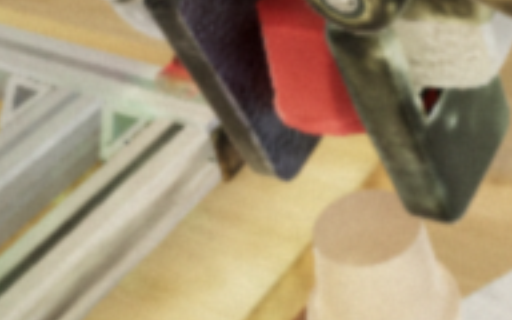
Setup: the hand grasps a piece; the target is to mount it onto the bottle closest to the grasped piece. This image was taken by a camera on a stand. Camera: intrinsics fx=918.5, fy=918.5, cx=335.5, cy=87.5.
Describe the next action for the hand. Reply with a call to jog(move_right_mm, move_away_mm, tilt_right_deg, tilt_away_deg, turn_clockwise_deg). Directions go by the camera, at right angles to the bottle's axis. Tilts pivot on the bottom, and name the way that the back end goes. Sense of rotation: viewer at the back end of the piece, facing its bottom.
jog(-2.6, 1.4, -2, -9, 0)
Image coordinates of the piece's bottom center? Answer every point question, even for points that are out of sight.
[358, 94]
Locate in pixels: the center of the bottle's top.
[366, 225]
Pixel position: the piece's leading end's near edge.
[367, 133]
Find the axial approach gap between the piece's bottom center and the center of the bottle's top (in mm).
26
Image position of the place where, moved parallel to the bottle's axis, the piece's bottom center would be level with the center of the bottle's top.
[384, 228]
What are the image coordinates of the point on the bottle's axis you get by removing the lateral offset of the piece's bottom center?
[339, 92]
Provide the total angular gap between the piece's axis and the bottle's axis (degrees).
9
